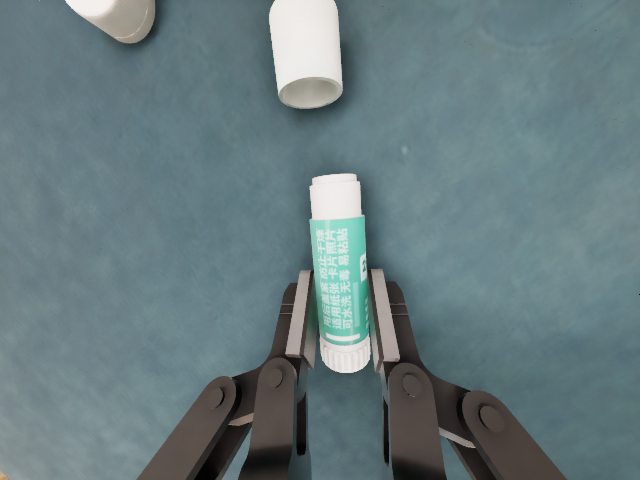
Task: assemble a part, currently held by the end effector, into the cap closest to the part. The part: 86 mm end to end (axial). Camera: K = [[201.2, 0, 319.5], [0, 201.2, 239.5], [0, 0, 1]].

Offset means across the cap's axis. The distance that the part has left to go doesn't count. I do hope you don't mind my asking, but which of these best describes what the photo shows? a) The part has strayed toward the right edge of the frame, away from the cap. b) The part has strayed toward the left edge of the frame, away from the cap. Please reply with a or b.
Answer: a
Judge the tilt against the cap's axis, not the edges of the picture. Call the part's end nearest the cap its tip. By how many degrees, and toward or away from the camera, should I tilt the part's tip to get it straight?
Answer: 2 degrees, toward the camera.
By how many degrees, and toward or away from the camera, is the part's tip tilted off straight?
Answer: 2 degrees, away from the camera.
